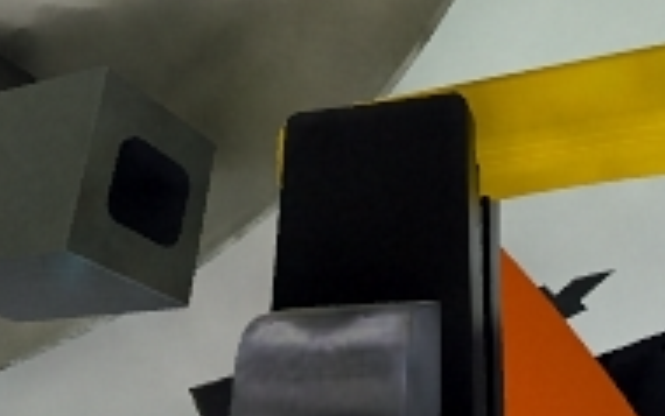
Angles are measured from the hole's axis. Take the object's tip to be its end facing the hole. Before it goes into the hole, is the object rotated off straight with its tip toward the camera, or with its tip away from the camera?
It's rotated with its tip toward the camera.
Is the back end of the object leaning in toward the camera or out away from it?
away
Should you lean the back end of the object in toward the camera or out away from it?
toward
